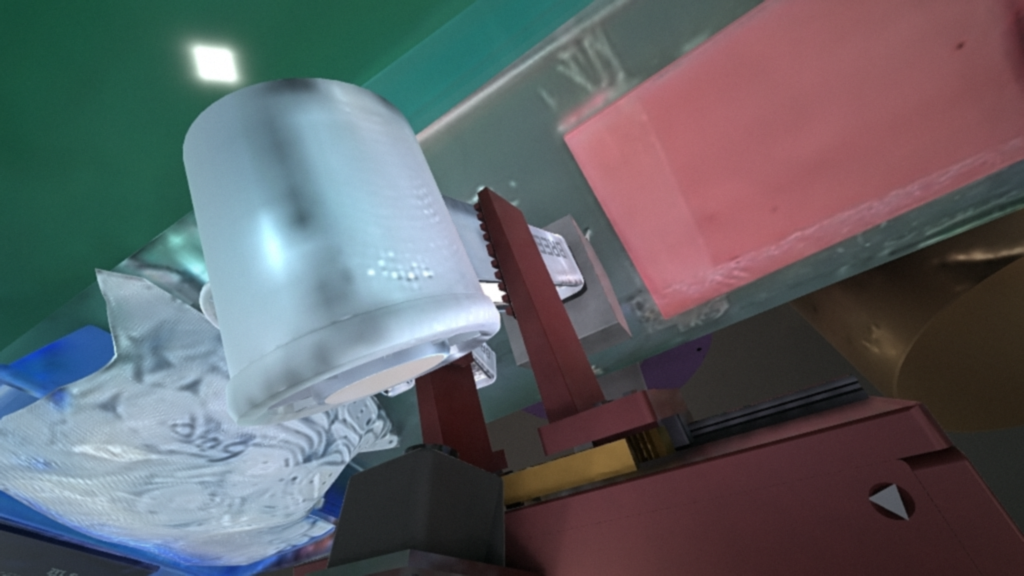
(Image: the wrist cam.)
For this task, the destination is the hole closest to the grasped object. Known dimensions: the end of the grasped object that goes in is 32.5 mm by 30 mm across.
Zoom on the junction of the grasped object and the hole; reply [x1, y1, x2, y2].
[360, 60, 670, 370]
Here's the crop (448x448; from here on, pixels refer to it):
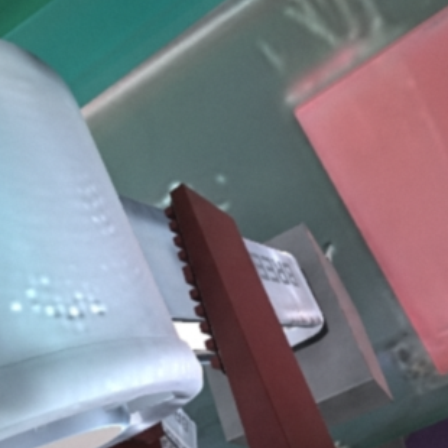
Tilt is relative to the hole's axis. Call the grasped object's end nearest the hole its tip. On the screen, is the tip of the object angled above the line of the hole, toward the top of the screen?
Yes
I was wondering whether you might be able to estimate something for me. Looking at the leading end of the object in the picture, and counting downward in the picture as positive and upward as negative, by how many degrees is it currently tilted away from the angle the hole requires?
-16°
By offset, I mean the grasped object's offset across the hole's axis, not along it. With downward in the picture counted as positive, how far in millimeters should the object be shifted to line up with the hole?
-0.9 mm
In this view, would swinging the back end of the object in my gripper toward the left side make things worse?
Yes
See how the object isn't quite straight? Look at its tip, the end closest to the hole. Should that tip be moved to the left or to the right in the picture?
Left
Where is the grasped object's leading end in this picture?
(274, 306)
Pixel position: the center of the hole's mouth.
(279, 314)
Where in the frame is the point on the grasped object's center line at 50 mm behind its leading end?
(204, 297)
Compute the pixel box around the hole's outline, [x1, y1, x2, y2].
[231, 261, 332, 369]
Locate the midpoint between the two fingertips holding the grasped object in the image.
(144, 251)
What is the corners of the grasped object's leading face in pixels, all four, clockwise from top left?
(224, 287), (289, 246), (329, 327), (258, 364)
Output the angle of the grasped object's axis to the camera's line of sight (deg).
23°
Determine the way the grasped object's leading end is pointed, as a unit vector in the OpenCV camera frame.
[0.48, 0.01, 0.88]
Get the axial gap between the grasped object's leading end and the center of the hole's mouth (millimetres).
11.4 mm
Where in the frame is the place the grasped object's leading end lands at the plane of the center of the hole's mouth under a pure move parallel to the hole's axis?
(284, 316)
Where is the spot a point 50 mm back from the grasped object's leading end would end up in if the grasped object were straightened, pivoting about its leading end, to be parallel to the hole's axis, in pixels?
(213, 247)
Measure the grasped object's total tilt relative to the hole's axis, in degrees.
17°
